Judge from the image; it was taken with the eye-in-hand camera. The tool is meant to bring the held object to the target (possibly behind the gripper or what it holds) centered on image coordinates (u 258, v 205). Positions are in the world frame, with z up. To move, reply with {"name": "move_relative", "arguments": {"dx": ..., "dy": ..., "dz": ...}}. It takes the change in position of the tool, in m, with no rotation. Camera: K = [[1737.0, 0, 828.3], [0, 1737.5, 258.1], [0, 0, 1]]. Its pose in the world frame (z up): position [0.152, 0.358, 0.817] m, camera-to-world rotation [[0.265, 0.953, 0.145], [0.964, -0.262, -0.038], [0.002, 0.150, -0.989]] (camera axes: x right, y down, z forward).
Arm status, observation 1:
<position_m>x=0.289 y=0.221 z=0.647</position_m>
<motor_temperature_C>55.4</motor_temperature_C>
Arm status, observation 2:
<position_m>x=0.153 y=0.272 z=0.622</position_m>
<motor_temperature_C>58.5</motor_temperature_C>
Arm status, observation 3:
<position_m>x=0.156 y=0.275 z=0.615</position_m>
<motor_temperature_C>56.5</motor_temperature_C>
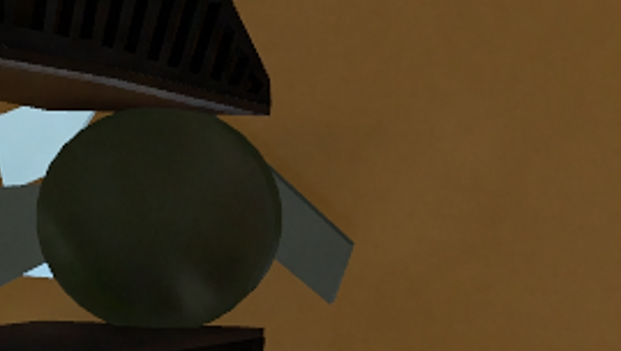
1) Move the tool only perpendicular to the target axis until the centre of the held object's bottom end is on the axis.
{"name": "move_relative", "arguments": {"dx": 0.002, "dy": 0.000, "dz": 0.000}}
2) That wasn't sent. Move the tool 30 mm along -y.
{"name": "move_relative", "arguments": {"dx": 0.000, "dy": -0.030, "dz": 0.000}}
